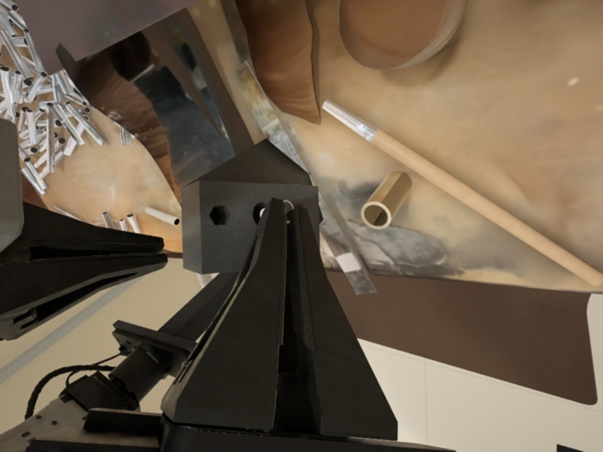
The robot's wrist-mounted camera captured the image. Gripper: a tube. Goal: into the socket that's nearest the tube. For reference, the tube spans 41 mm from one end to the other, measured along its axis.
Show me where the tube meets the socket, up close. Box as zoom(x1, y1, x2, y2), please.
zoom(210, 170, 310, 270)
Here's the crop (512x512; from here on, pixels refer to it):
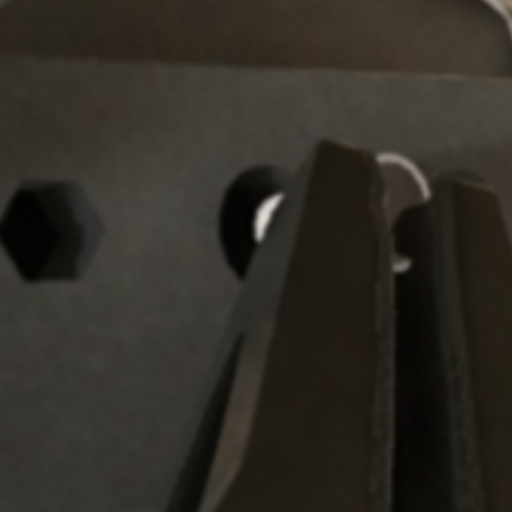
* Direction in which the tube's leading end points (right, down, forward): [-0.30, 0.00, 0.95]

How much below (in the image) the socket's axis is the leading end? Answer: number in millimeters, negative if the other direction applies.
0.1
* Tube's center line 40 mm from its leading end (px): (388, 213)

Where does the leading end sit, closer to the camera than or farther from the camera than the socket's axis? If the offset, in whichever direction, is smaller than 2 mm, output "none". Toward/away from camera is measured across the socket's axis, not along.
none
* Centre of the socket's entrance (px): (269, 229)
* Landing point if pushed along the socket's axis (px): (273, 230)

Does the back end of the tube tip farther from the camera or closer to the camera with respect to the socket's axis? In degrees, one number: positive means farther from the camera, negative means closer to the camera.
-15
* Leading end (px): (279, 230)
